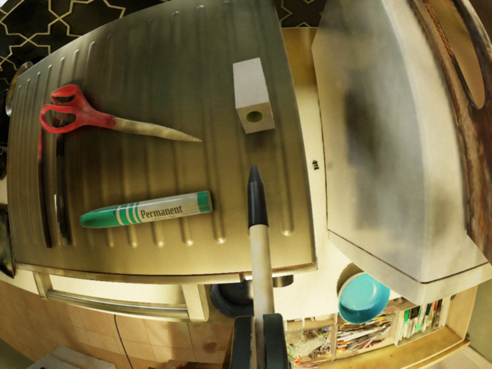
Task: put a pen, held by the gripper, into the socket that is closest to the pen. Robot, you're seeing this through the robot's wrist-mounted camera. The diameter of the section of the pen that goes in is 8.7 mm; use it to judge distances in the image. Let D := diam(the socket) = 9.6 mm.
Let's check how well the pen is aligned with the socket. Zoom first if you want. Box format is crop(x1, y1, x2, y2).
crop(180, 40, 370, 230)
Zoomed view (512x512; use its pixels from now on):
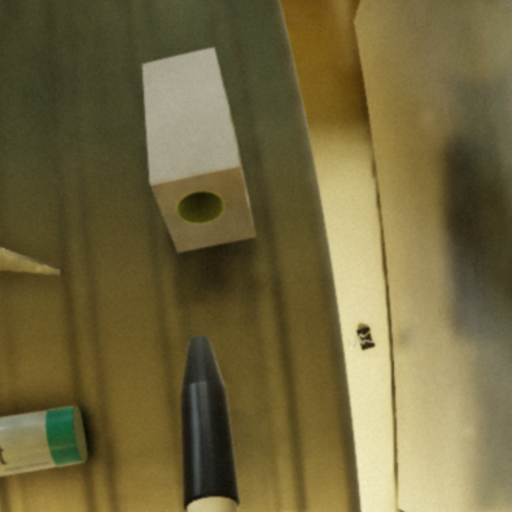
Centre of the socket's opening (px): [200, 207]
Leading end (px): [199, 341]
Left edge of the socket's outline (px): [177, 210]
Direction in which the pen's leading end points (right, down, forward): [-0.04, -0.83, 0.55]

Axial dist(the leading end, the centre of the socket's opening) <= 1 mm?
No
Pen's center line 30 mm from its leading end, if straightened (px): [214, 493]

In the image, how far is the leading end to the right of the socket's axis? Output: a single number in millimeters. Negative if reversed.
-3.4

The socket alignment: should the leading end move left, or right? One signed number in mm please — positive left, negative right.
-3.4

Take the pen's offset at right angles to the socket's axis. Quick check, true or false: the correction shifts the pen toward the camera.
True

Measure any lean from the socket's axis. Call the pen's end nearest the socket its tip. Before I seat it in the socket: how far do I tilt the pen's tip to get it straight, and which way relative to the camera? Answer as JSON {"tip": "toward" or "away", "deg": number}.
{"tip": "toward", "deg": 7.3}

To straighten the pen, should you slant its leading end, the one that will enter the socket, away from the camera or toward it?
toward
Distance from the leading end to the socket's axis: 5.9 mm
